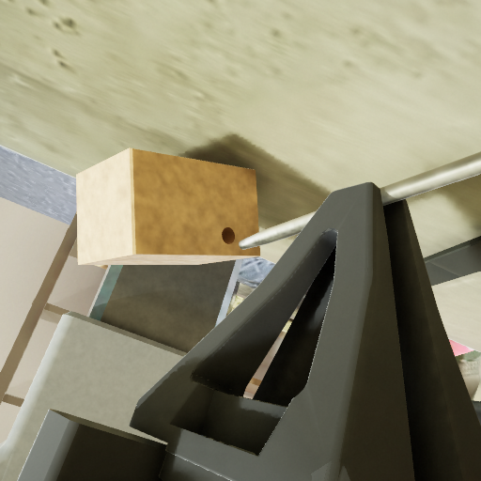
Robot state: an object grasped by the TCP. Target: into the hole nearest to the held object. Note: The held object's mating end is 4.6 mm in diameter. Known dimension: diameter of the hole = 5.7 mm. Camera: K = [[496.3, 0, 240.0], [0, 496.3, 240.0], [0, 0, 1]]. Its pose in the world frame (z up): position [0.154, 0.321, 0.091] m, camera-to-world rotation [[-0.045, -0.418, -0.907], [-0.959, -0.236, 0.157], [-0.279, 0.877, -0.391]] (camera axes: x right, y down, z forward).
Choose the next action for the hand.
Swing the object's tail end 7° down in the image, pivoting on its leading end. Move the object 0.0039 m up in the image and 0.0039 m toward the camera. Then push it straight in.
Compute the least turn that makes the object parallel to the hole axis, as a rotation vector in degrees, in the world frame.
[-4, -3, -4]
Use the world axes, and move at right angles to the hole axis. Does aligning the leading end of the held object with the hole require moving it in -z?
yes
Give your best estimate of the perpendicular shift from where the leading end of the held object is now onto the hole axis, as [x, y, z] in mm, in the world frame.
[3.9, 3.7, -0.9]
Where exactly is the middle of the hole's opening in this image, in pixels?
[228, 235]
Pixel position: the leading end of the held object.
[242, 244]
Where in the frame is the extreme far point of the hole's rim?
[234, 234]
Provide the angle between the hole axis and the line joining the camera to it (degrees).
41°
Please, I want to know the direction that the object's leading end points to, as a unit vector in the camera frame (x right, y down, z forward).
[-0.63, 0.23, 0.74]
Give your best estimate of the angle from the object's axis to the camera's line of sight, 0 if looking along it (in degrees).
42°
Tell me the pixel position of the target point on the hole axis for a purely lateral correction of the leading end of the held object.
[232, 235]
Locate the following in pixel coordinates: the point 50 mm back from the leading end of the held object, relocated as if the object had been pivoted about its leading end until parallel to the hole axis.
[369, 224]
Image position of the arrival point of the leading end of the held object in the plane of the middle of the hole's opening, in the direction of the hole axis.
[238, 245]
